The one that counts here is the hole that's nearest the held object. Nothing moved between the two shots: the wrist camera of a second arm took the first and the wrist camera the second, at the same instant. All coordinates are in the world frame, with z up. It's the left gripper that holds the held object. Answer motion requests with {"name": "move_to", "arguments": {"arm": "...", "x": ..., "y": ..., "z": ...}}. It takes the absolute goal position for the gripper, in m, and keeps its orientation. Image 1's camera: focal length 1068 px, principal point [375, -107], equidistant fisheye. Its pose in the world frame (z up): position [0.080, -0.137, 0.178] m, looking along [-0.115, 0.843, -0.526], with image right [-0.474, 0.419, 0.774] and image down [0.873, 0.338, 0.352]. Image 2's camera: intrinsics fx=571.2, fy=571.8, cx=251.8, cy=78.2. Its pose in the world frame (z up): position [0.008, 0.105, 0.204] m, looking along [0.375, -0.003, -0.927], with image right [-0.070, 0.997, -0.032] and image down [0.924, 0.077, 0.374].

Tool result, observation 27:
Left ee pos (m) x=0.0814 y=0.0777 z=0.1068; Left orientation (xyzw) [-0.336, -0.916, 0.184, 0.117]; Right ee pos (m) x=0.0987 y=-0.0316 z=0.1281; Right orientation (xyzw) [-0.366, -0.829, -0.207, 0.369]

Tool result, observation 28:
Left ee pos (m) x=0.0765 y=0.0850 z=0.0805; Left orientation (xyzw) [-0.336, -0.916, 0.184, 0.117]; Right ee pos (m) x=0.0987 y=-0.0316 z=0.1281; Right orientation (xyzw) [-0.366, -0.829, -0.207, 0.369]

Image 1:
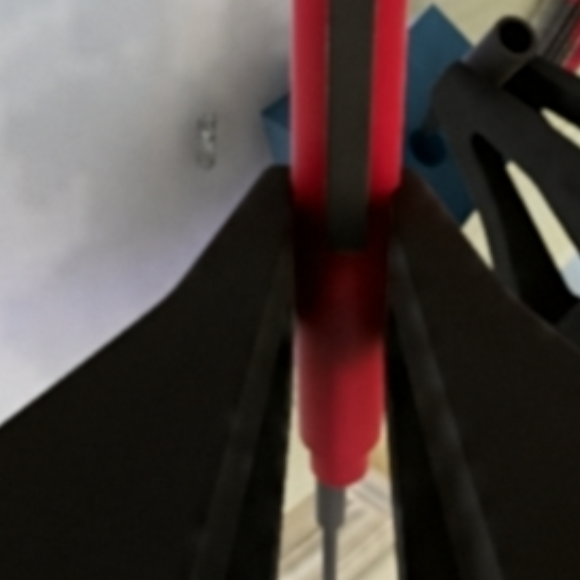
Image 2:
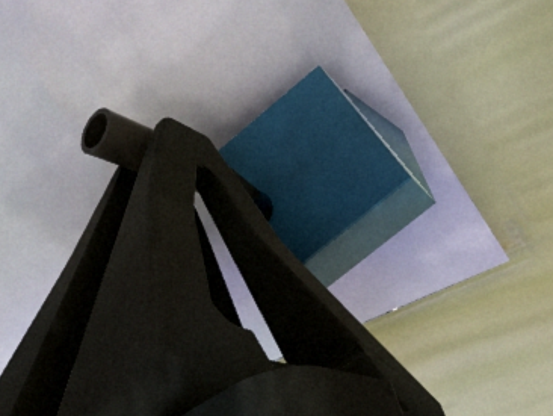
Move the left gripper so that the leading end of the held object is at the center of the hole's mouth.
{"name": "move_to", "arguments": {"arm": "left", "x": 0.0796, "y": 0.0850, "z": 0.0835}}
